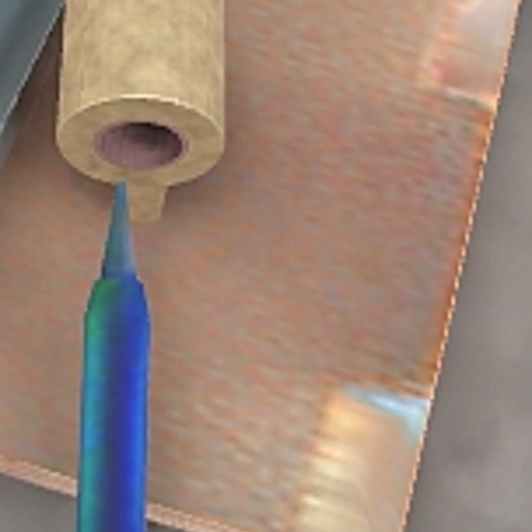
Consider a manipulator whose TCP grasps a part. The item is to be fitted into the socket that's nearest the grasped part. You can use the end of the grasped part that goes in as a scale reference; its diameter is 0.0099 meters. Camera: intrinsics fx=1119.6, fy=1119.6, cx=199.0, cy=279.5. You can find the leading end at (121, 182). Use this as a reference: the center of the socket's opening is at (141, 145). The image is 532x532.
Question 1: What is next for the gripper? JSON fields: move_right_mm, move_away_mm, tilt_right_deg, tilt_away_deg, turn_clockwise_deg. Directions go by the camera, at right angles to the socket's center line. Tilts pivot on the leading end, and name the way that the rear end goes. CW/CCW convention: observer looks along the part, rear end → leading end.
{"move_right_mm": 3.4, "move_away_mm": 3.2, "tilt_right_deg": 0, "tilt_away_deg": -12, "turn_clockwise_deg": 0}
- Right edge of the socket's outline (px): (183, 147)
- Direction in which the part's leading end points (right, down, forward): [0.01, -0.97, 0.23]
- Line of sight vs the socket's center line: 58 degrees
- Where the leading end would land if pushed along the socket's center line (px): (123, 135)
